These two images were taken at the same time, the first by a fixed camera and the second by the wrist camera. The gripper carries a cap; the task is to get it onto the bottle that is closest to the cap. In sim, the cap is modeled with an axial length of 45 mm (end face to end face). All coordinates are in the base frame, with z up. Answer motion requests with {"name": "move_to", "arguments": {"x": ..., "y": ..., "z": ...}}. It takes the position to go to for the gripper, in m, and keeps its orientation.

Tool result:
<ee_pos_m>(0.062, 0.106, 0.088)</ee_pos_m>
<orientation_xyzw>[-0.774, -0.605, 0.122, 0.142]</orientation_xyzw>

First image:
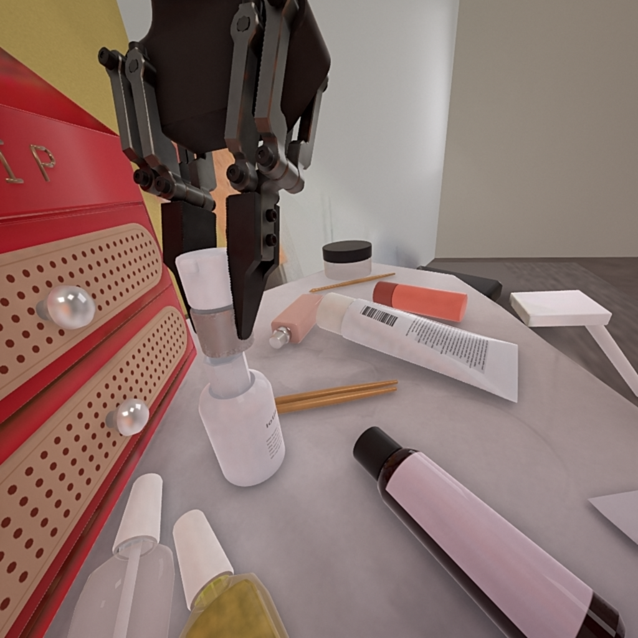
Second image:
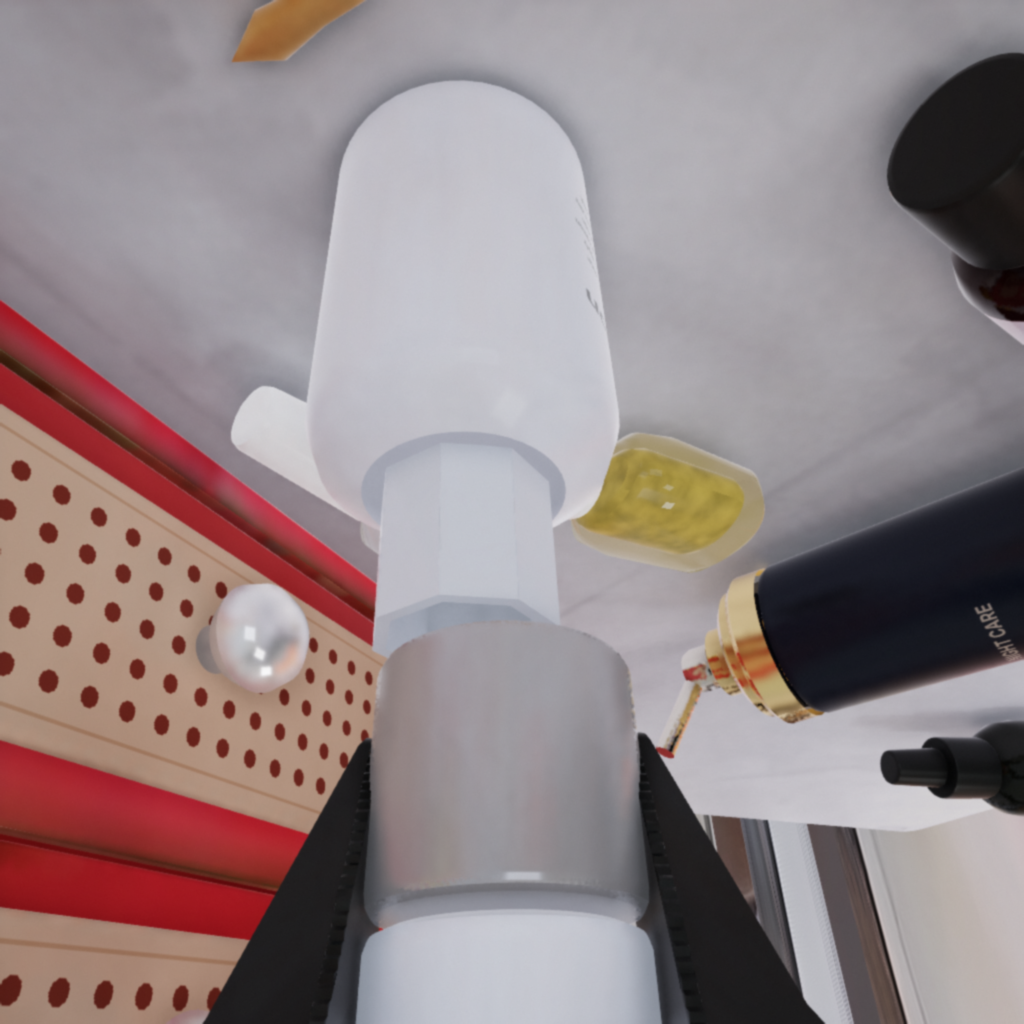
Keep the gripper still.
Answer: {"name": "move_to", "arguments": {"x": 0.062, "y": 0.106, "z": 0.088}}

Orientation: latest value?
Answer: [-0.774, -0.605, 0.122, 0.142]

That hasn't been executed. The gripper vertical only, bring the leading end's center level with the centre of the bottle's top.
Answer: {"name": "move_to", "arguments": {"x": 0.062, "y": 0.106, "z": 0.083}}
